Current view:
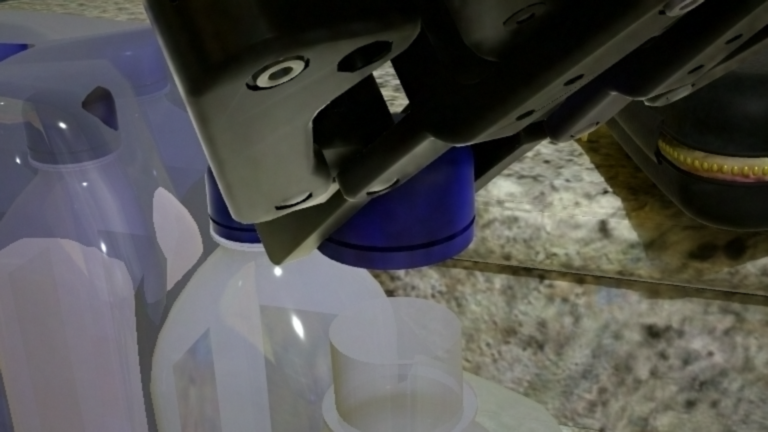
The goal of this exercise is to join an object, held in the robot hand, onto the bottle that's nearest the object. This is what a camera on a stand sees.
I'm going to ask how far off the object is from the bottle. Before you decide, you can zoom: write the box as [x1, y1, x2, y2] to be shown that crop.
[270, 162, 540, 432]
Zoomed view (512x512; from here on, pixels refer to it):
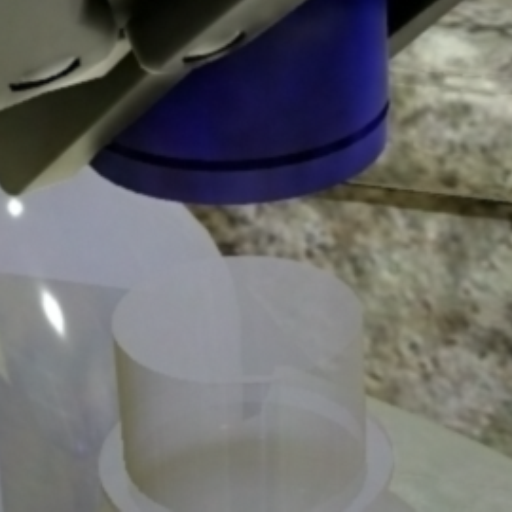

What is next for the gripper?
It's lined up and straight, so slide it straight on.

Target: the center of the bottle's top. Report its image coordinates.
(236, 314)

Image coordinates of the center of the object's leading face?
(233, 134)

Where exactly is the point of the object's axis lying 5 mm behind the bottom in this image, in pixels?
(232, 88)

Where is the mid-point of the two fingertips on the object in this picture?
(141, 54)

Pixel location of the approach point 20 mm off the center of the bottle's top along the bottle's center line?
(229, 140)

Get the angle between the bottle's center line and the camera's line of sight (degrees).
60°

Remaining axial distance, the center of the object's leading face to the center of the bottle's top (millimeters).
20.6 mm

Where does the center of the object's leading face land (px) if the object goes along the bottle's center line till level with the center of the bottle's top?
(240, 315)
